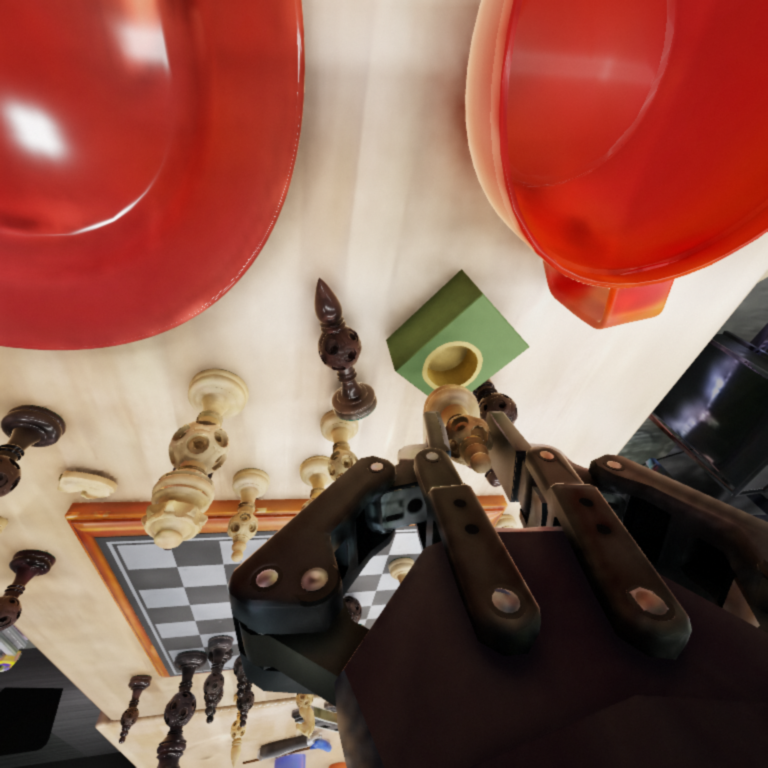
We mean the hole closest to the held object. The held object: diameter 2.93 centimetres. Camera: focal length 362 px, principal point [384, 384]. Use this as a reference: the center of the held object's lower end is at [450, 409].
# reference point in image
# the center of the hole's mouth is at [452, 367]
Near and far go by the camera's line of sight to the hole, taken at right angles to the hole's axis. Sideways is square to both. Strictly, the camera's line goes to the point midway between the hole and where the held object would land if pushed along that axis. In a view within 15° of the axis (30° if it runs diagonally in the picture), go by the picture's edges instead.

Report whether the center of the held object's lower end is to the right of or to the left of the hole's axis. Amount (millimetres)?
11.0 mm left
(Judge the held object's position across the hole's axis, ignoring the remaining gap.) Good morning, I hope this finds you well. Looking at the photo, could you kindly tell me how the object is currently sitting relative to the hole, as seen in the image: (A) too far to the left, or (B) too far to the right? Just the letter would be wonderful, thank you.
A
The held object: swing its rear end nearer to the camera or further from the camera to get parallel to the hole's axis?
further
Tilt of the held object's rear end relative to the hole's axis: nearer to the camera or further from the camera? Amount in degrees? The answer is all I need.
25 deg nearer
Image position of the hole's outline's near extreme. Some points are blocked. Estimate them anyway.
[444, 348]
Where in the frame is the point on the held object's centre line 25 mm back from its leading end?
[459, 426]
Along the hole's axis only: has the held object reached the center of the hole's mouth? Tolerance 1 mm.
no
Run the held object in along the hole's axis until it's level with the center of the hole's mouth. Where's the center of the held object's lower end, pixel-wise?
[436, 378]
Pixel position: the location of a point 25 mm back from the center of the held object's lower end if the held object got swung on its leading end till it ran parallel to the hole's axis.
[465, 444]
